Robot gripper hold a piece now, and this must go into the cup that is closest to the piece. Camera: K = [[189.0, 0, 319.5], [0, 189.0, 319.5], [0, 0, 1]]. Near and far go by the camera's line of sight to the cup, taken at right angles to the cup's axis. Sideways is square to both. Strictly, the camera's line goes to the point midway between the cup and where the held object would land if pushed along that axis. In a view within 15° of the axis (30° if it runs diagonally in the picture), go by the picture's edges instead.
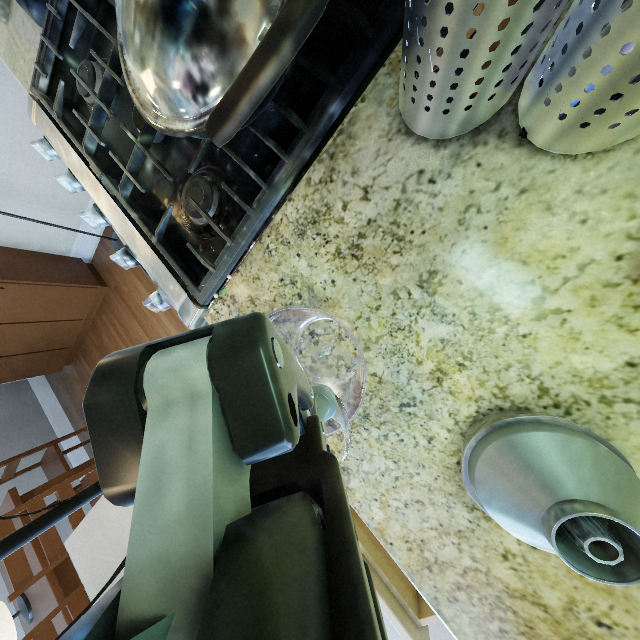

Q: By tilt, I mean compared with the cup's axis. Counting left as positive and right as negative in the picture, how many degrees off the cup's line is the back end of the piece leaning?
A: -4°
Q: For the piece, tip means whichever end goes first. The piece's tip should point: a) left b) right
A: b
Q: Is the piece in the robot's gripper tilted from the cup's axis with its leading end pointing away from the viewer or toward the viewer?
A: Away
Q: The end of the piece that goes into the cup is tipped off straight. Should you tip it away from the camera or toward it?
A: toward
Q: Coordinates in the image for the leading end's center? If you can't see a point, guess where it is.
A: (322, 398)
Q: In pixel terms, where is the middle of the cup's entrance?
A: (298, 372)
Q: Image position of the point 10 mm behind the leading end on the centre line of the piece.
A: (319, 403)
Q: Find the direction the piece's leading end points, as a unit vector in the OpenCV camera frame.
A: [0.20, -0.03, 0.98]
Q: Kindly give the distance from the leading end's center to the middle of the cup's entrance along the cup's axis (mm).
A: 17.0
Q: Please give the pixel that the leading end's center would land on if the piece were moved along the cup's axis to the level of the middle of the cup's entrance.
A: (327, 390)
